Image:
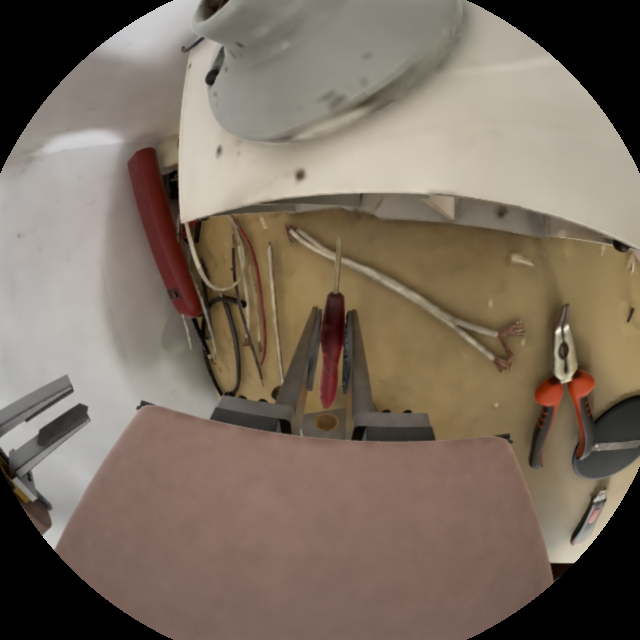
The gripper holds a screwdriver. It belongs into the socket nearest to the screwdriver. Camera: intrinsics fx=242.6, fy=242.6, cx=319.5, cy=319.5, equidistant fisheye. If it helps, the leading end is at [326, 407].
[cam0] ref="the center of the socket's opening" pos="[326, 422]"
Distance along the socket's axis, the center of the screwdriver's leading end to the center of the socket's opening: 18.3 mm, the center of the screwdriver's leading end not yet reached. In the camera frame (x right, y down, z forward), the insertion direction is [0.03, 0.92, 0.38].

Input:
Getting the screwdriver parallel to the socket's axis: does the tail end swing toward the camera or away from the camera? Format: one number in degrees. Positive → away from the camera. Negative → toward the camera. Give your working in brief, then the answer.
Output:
Leading end at [326, 407]
50 mm back along its center line: [329, 366]
If it were straight, that would be at [325, 359]
The difference has a component of 6.1 px toward the camera
At about 0.73 px/mm, that's 6.1 / 0.73 = 8.4 mm
Its tail end leans asin(8.4 / 50) = 10° that way, so its leading end points away from the camera
Answer: 10
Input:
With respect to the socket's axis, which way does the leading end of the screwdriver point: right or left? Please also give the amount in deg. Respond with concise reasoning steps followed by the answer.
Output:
Leading end at [326, 407]
50 mm back along its center line: [329, 366]
If it were straight, that would be at [325, 359]
The difference has a component of 4.2 px right
At about 1.35 px/mm, that's 4.2 / 1.35 = 3.1 mm
Its tail end leans asin(3.1 / 50) = 4° that way, so its leading end points left
Answer: 4° left
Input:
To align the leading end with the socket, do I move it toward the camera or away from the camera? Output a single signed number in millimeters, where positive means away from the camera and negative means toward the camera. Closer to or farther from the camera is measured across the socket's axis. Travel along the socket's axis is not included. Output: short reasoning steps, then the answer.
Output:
Leading end at [326, 407], socket at [326, 422]
Gap along the axis ≈ 18.3 mm
Pushed straight in, it lands at [326, 421]
Its miss has a component of 0.0 px away from the camera
Scale that way ≈ 0.78 px/mm
Offset = 0.0 / 0.78 = 0.0 mm
Answer: 0.0
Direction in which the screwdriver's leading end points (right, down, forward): [-0.03, 0.85, 0.53]
